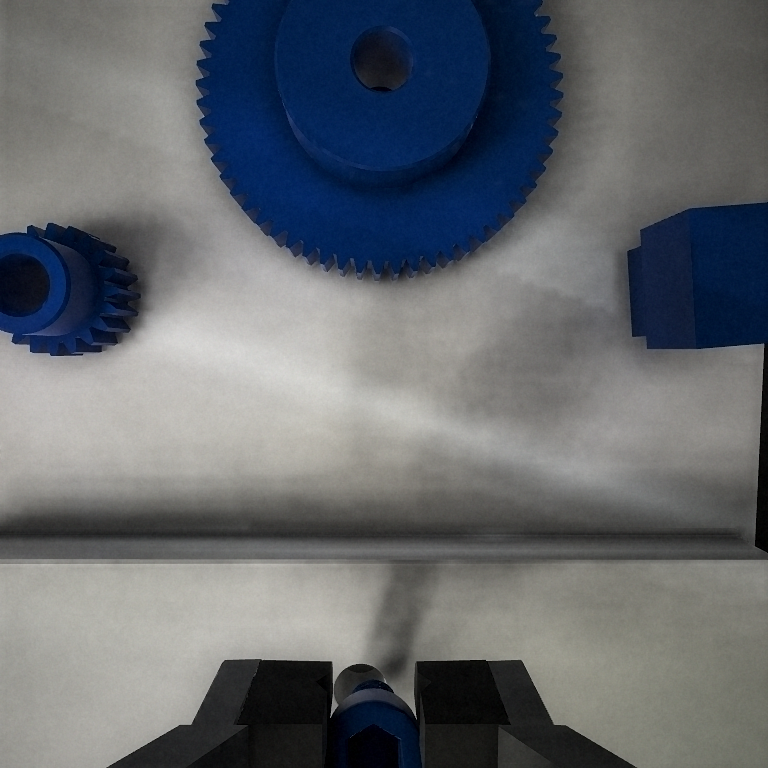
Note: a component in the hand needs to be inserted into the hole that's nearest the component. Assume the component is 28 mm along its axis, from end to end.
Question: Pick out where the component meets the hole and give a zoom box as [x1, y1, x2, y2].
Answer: [300, 608, 460, 768]
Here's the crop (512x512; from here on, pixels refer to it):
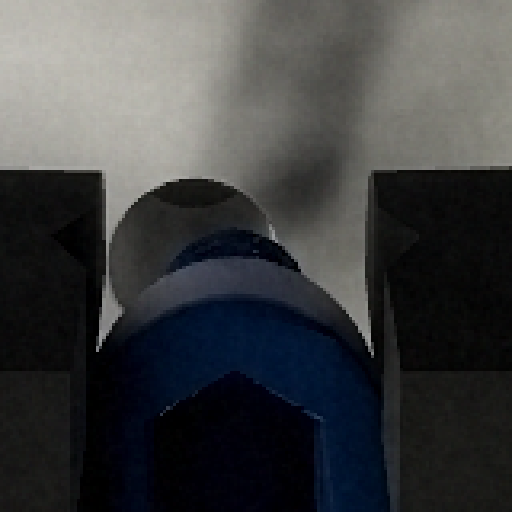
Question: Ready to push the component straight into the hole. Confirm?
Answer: Not yet. Swing the component's rear end 19° to the far side, pivoting on its leading end. Shift the component 2.1 mm left. Then slide it straight in.
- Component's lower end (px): [233, 313]
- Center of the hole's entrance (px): [193, 262]
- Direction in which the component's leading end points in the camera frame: [-0.02, 0.28, 0.96]
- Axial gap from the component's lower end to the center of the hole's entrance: 4.6 mm
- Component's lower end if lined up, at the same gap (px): [193, 312]
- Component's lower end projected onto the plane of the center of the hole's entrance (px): [231, 263]
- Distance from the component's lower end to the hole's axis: 2.1 mm
